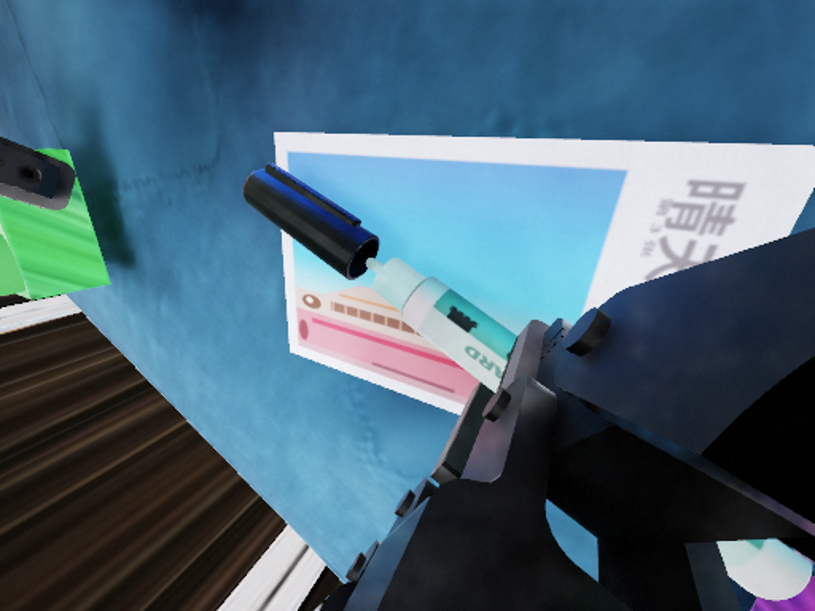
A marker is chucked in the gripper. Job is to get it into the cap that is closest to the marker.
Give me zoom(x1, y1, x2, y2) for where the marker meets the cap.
zoom(290, 170, 500, 380)
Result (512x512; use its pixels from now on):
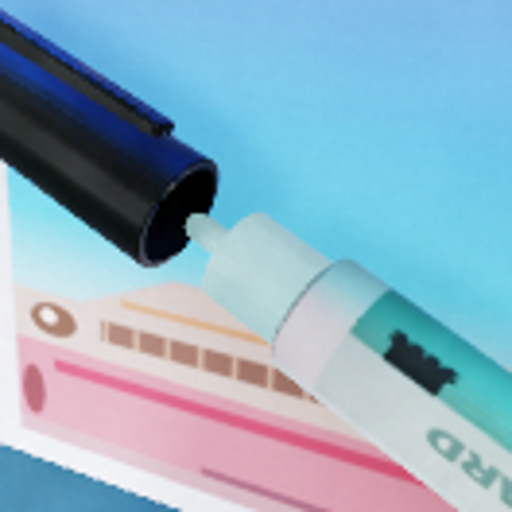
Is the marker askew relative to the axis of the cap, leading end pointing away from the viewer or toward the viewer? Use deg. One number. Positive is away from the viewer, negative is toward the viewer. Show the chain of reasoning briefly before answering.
If it were straight, the marker would be seen about 67° from end-on
It's seen about 65° from end-on
Its back end leans 67 - 65 = 2° toward the viewer, so its leading end points away from the viewer
Final answer: 2
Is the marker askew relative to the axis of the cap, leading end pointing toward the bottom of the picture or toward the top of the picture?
up
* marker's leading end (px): (188, 219)
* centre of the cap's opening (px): (180, 216)
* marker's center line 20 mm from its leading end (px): (311, 310)
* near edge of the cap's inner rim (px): (160, 202)
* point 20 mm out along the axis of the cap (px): (307, 302)
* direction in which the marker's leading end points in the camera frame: [-0.77, -0.59, 0.25]
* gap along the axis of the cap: 1.1 mm
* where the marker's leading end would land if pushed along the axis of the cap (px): (182, 214)
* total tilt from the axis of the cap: 3 degrees
